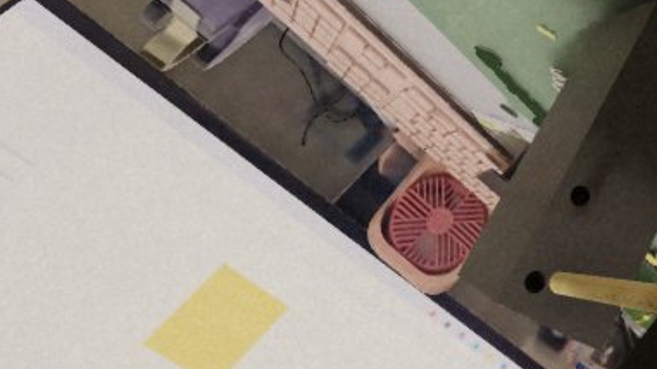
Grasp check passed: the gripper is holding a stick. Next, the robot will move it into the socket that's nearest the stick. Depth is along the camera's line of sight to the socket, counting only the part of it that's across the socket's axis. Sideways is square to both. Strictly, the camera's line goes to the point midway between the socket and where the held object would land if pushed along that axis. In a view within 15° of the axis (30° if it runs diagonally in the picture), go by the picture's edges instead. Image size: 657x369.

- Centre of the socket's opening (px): (535, 282)
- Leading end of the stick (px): (558, 282)
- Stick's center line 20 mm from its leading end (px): (597, 288)
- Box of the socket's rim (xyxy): [524, 270, 545, 293]
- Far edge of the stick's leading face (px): (566, 286)
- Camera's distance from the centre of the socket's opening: 16.0 cm
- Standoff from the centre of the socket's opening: 13.7 mm
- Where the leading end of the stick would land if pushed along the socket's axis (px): (537, 272)
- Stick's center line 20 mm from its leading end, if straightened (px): (594, 300)
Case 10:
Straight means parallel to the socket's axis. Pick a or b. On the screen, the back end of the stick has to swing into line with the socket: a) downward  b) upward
a
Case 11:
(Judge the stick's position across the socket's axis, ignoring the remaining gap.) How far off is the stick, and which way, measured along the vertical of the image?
2.5 mm toward the top
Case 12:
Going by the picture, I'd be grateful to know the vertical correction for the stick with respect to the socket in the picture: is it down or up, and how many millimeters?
Down, 2.5 mm
